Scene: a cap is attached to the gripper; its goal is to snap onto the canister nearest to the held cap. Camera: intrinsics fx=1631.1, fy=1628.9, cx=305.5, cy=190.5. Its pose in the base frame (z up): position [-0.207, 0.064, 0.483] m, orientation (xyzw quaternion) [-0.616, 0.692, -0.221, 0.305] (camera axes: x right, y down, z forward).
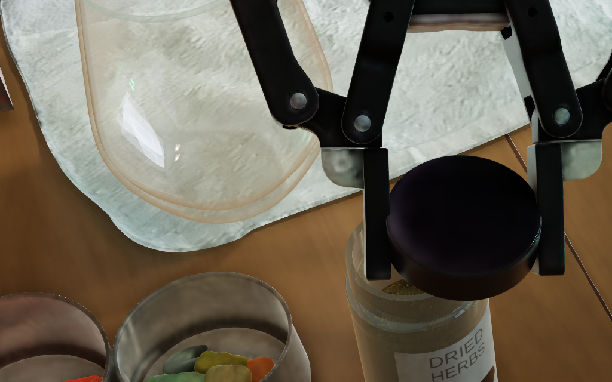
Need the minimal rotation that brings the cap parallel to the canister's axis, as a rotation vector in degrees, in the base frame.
[-7, 5, 0]
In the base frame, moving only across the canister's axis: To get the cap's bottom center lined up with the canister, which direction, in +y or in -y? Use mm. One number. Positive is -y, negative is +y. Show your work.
Move right ≈ -15.0 mm, along [-0.01, -1.00, 0.00]
Move away from the camera ≈ 3.2 mm, along [1.00, -0.01, 0.00]
y: -15.0 × -1.0 + 3.2 × -0.01 = 15.0 mm
Answer: -15.0
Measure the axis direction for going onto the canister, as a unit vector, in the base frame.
[0.00, 0.00, -1.00]
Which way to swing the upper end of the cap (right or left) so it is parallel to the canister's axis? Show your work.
Bottom at (461, 239)
10 mm back along its center line: (463, 217)
If it were straight, that would be at (458, 215)
The difference has a component of 4.4 px right
At about 3.56 px/mm, that's 4.4 / 3.56 = 1.2 mm
Its upper end leans asin(1.2 / 10) = 7° that way, so its bottom points left
Answer: left
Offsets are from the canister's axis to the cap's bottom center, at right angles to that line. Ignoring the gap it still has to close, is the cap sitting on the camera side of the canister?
Yes
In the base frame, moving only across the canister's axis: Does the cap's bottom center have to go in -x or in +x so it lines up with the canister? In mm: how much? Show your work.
Move right ≈ -15.0 mm, along [-0.01, -1.00, 0.00]
Move away from the camera ≈ 3.2 mm, along [1.00, -0.01, 0.00]
x: -15.0 × -0.01 + 3.2 × 1.0 = 3.4 mm
Answer: +x, 3.4 mm
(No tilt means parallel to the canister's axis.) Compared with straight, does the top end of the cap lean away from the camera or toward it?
toward
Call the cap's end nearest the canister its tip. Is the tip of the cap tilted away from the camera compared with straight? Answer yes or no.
yes
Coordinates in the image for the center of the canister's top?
(410, 249)
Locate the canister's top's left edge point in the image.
(344, 258)
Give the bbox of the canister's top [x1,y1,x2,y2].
[346, 201, 475, 300]
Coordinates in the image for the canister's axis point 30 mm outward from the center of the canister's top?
(399, 179)
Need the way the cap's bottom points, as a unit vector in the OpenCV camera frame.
[0.02, 0.63, 0.77]
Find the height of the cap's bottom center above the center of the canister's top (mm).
5.3 mm
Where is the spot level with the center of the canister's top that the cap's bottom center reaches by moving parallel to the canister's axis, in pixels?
(462, 251)
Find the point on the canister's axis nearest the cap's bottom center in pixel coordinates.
(408, 238)
